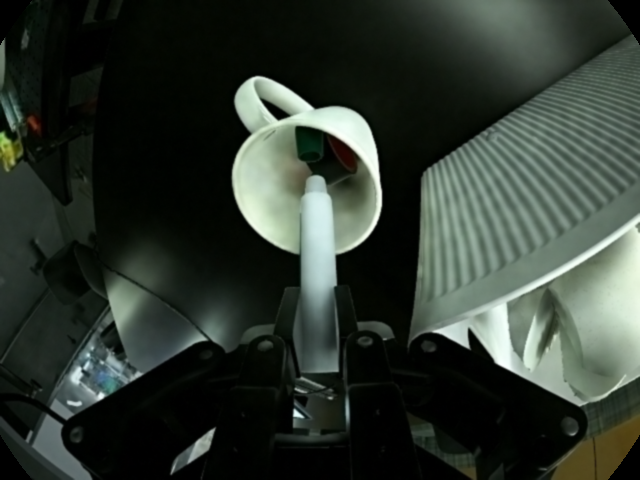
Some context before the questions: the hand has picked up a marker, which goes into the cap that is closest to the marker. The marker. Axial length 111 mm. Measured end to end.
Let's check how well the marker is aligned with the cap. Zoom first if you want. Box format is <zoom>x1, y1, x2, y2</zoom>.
<zoom>270, 120, 380, 230</zoom>
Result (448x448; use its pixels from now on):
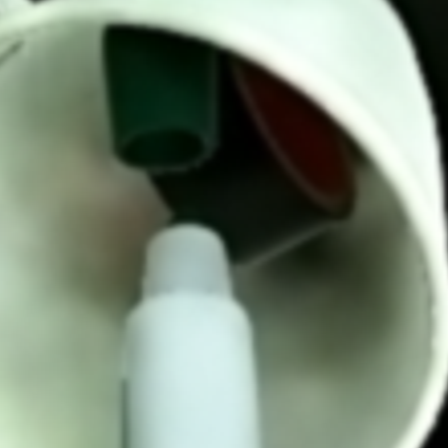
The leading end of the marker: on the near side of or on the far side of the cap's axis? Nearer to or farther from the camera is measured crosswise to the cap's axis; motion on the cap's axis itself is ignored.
near side
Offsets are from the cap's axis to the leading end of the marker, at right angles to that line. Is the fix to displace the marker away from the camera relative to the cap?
Yes
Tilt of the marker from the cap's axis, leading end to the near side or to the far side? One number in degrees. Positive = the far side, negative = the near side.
17
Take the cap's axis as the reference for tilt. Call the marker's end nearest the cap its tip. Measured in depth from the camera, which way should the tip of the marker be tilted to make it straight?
Toward the camera
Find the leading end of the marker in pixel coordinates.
(185, 211)
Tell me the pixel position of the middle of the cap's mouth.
(164, 149)
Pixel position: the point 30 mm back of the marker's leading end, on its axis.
(189, 380)
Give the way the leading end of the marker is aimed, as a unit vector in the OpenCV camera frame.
[-0.03, -0.90, 0.44]
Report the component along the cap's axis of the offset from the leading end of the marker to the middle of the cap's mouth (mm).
13 mm
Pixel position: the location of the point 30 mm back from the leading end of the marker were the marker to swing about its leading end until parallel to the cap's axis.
(191, 405)
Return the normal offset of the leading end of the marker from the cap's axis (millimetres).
5 mm
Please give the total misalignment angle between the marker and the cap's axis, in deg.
17°
